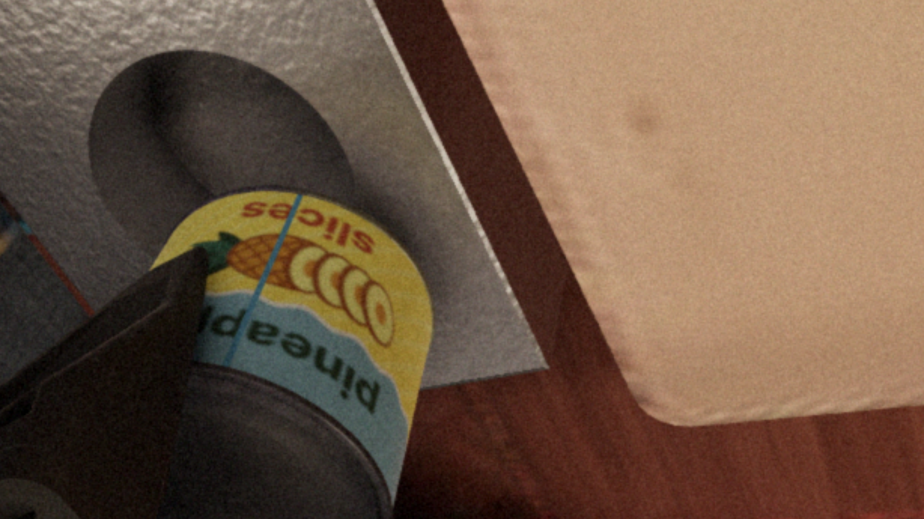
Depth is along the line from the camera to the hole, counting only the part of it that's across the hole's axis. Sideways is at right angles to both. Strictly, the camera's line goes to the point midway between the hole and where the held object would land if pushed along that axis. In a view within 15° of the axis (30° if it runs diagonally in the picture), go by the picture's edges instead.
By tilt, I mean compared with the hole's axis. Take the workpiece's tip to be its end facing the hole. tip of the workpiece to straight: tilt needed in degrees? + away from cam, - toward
-2.8°
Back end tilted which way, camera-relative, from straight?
Toward the camera.
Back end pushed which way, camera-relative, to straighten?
Away from the camera.
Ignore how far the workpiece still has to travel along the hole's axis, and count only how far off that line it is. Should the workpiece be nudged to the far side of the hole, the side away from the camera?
No
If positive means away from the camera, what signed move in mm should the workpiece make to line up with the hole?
-7.6 mm
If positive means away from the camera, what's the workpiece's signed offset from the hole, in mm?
+7.6 mm
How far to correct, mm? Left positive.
28.5 mm
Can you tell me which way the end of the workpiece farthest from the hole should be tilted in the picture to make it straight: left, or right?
Left
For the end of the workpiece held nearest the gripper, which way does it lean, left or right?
right
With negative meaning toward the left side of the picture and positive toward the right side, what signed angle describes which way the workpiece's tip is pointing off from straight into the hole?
-3.4°
